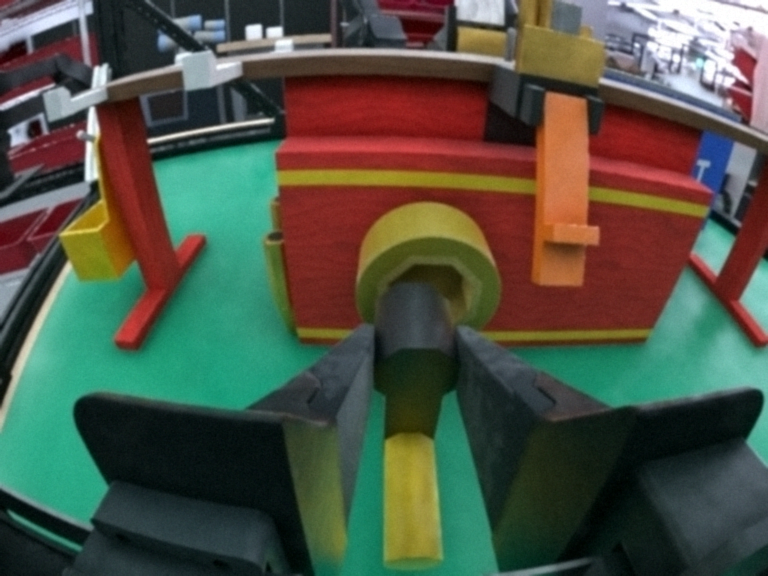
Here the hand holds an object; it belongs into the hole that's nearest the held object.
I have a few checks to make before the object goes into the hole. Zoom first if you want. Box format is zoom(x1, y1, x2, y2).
zoom(130, 126, 580, 576)
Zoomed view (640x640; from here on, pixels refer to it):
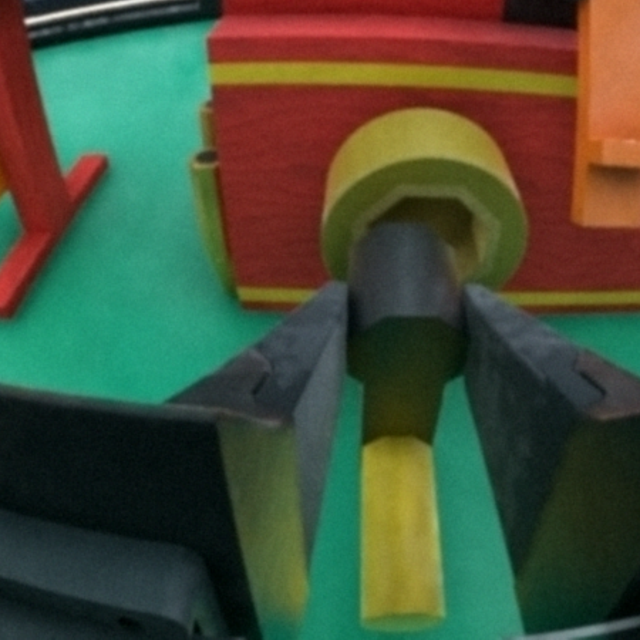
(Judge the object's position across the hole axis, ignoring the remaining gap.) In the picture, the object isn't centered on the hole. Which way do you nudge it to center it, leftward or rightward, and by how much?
Rightward, 6.0 mm
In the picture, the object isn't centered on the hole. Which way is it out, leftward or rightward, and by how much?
Leftward, 6.0 mm
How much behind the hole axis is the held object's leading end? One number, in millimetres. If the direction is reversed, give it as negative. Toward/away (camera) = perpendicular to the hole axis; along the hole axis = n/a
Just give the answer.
-1.8
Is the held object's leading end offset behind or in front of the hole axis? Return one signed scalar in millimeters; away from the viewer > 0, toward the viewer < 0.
-1.8
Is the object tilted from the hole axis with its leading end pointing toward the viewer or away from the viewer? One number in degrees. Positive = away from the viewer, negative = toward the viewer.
1
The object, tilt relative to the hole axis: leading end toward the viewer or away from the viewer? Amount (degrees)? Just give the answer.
Away, 1 degree
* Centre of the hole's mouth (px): [425, 247]
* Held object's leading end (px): [400, 264]
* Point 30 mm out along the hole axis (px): [437, 348]
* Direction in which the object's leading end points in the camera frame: [0.00, -0.58, 0.81]
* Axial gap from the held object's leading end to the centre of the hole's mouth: 7.0 mm
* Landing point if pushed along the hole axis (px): [398, 243]
